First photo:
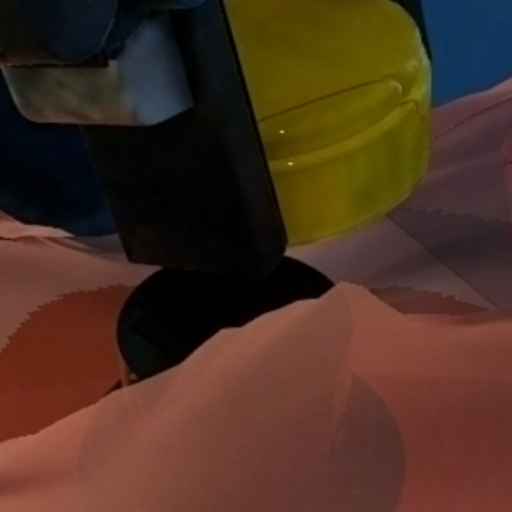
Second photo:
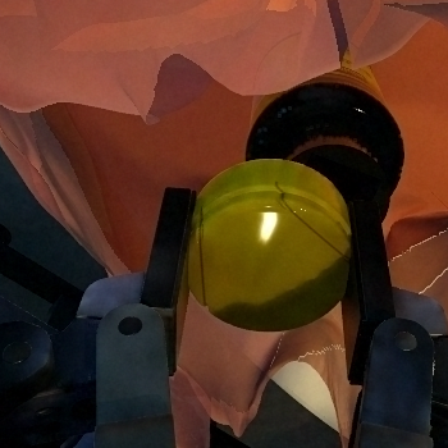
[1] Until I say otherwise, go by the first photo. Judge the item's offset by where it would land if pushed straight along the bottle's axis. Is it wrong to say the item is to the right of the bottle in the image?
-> No

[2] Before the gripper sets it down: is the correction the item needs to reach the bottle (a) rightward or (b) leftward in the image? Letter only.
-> b

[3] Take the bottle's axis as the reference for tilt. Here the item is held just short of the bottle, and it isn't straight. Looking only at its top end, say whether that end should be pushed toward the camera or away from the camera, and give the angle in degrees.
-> Toward the camera, 3.6°

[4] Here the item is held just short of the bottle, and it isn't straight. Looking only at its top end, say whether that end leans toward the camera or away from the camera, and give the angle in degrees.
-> Away from the camera, 3.6°

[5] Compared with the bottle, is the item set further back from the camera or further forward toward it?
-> Further back

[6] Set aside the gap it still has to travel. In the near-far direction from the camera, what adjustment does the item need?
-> Move it nearer the camera.

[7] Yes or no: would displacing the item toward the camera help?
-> Yes

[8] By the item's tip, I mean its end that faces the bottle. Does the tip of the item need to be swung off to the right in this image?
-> No.

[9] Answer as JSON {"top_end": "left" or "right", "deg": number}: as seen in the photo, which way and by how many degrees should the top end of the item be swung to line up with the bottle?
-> {"top_end": "right", "deg": 6.3}

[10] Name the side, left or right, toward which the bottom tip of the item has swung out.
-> right
